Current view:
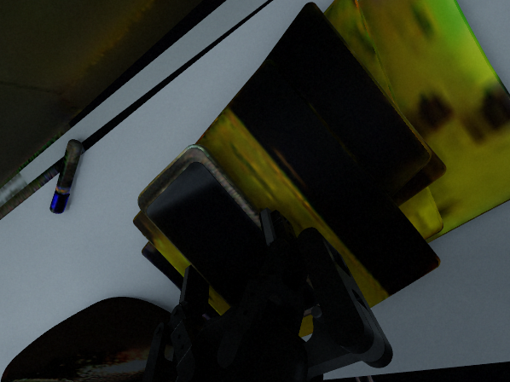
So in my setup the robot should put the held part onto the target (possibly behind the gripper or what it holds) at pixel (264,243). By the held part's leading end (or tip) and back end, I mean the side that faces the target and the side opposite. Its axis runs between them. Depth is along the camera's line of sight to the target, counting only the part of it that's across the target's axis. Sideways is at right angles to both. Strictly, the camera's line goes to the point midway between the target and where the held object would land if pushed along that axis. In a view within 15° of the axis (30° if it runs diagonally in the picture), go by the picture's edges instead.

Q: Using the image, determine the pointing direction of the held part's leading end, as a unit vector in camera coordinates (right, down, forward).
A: [0.23, -0.36, 0.90]

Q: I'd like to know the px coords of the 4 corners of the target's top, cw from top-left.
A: (269, 53), (452, 272), (261, 360), (128, 221)

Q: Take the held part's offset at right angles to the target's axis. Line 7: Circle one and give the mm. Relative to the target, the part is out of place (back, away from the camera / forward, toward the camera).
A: Back, away from the camera, 13 mm

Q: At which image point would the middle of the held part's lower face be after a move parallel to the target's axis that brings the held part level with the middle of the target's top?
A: (235, 243)

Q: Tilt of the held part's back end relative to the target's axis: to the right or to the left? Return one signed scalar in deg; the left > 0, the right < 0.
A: -3

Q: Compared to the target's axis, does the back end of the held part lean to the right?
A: yes

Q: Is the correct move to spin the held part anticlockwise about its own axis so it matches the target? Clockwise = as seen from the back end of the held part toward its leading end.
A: yes

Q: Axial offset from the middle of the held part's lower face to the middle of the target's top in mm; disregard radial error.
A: 6 mm

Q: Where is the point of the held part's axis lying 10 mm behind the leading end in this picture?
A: (230, 251)

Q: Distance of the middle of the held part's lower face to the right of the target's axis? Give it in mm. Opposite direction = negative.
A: -21

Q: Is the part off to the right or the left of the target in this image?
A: The left

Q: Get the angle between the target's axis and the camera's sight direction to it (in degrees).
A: 26 degrees
